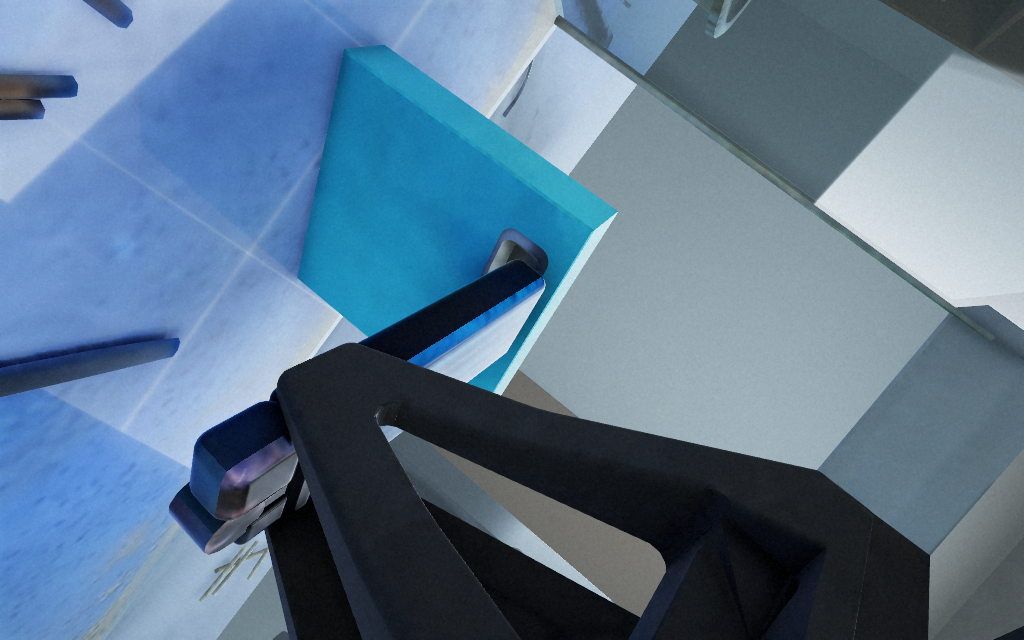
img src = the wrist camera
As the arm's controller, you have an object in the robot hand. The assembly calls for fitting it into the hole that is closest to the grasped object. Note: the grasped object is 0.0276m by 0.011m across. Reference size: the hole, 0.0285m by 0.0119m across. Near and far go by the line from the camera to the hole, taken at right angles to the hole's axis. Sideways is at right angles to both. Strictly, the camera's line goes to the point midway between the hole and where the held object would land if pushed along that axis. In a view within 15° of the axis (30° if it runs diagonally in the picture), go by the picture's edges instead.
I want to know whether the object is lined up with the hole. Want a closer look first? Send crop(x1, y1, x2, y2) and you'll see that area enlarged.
crop(130, 100, 670, 640)
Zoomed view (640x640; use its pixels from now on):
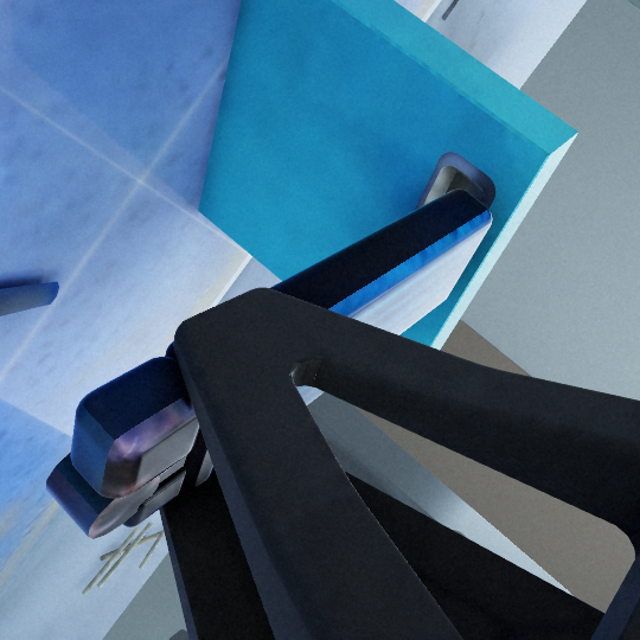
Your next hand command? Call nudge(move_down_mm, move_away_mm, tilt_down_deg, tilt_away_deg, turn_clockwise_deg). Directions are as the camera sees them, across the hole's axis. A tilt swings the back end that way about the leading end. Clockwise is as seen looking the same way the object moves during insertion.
nudge(-4.8, 1.7, 4, 2, 1)
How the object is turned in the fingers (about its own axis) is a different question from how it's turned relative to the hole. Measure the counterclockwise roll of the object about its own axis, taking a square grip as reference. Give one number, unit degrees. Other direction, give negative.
-3
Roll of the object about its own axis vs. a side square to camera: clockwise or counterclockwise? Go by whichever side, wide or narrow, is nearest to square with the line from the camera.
counterclockwise
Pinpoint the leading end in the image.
[454, 243]
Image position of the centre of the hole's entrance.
[441, 225]
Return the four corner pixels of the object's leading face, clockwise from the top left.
[462, 182], [500, 212], [447, 299], [413, 271]
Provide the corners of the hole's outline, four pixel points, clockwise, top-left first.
[445, 159], [490, 193], [438, 283], [399, 252]
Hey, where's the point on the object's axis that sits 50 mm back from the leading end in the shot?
[289, 351]
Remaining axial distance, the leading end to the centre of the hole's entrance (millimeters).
2.6 mm
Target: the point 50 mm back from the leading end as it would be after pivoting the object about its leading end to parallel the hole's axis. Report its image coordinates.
[298, 371]
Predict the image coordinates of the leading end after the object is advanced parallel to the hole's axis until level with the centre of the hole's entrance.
[460, 238]
